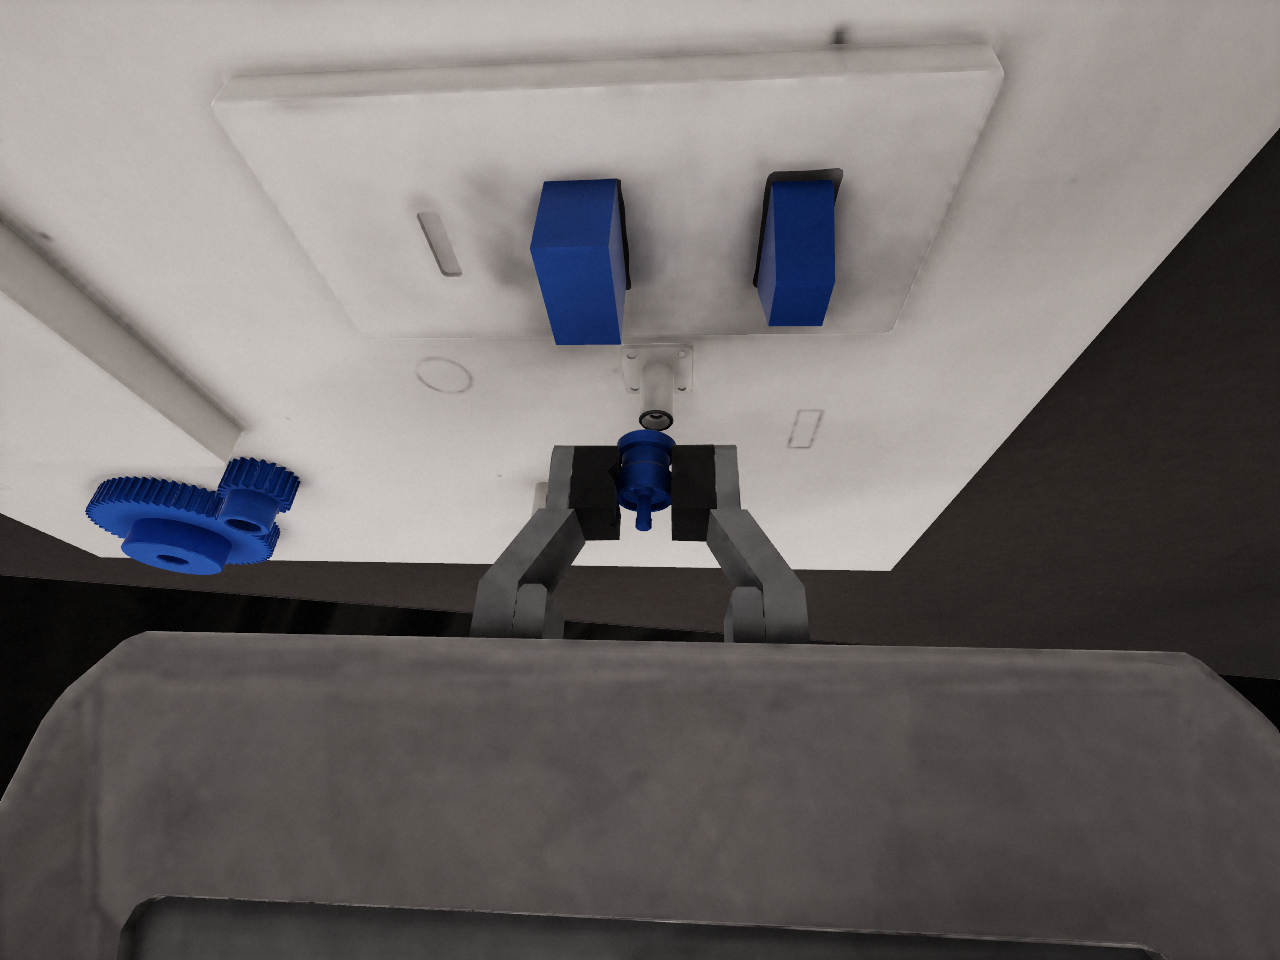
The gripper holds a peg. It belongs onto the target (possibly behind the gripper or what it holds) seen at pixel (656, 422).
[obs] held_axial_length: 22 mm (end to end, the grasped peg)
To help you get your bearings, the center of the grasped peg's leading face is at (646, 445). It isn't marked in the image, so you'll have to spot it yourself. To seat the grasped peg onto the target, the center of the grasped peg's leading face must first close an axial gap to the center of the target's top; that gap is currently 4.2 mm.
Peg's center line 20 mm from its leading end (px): (644, 519)
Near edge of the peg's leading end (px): (647, 428)
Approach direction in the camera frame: [0.04, -0.87, 0.49]
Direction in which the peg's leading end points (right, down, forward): [0.03, -0.87, 0.50]
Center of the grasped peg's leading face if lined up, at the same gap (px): (655, 436)
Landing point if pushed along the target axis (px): (647, 431)
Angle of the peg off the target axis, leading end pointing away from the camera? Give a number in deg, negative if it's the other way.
0.4
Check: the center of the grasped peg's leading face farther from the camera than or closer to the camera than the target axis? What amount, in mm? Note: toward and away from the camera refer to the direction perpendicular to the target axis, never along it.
Farther, 3.9 mm
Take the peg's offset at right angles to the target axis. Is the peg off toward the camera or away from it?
away
